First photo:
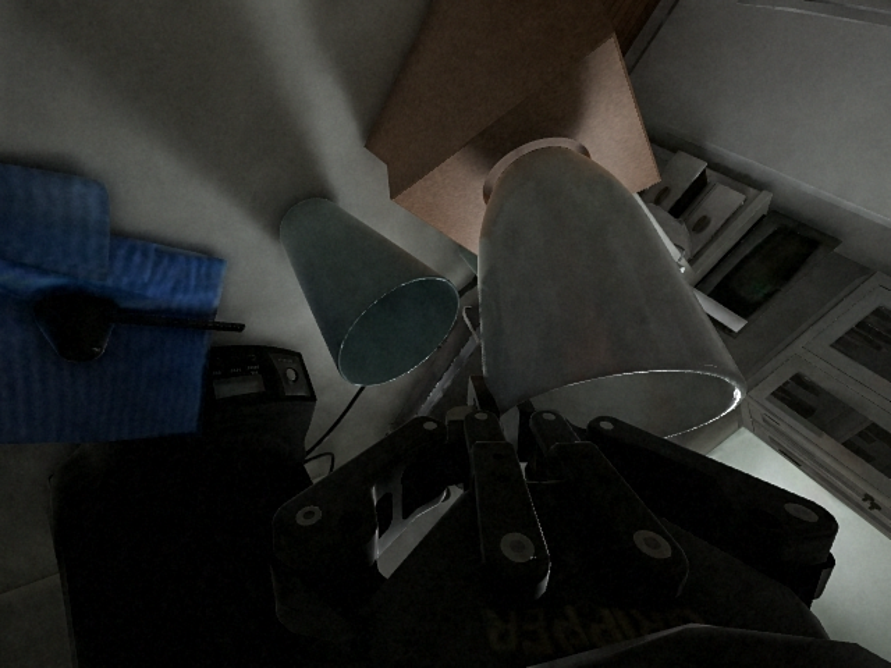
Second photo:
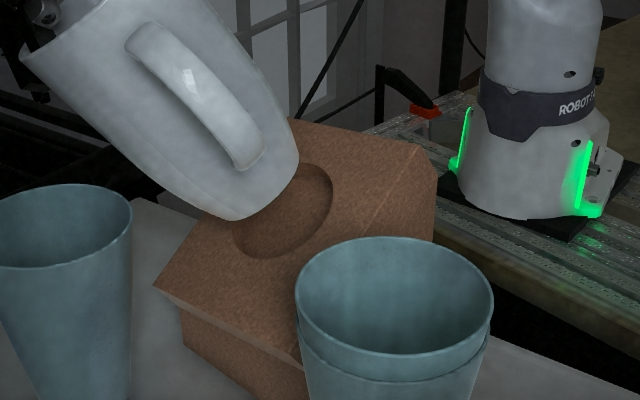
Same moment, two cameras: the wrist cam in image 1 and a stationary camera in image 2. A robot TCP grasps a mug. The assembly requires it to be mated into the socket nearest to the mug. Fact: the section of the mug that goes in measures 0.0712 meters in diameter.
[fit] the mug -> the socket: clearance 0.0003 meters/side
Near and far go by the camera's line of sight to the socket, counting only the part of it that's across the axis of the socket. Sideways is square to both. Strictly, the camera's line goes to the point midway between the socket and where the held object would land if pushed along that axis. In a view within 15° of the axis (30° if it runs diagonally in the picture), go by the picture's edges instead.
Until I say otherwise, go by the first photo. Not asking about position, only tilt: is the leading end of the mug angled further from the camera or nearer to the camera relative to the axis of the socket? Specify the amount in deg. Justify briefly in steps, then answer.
If it were straight, the mug would be seen about 53° from end-on
It's seen about 40° from end-on
Its rear end leans 53 - 40 = 13° nearer to the camera, so its leading end points further from the camera
Answer: 13° further
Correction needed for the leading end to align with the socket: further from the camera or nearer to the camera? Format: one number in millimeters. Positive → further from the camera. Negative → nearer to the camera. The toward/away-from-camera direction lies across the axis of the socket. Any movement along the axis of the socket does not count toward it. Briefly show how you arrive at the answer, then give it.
The first photo: leading end at (540, 193), socket at (535, 183)
The second photo: leading end at (259, 183), socket at (281, 209)
Let g be the gap along the axis, d the offset away from the first photo's camera, and s the offset to the right in the first photo
s ≈ 1.5 mm
In the first photo it looks 6.8 mm out along the axis: 0.78 g + 0.63 d = 6.8
In the second photo it looks 20.4 mm out along the axis: 0.75 g - 0.66 d + 0.07 s = 20.4
Solving: g = 17.5 mm, d = -10.9 mm
Answer: 10.9
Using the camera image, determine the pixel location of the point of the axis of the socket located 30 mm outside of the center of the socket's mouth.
(545, 220)
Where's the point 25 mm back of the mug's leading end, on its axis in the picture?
(548, 220)
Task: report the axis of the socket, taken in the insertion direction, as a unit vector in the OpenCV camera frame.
[-0.13, -0.93, 0.34]
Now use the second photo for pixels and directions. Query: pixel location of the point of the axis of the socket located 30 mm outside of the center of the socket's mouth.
(256, 180)
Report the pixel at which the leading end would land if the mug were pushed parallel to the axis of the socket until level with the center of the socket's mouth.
(273, 200)
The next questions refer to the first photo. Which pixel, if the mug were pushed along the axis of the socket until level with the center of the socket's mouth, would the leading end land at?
(535, 171)
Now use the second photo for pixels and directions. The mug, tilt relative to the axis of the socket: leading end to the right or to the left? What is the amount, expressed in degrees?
1° right
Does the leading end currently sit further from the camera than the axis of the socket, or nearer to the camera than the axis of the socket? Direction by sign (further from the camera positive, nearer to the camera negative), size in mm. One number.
11.0
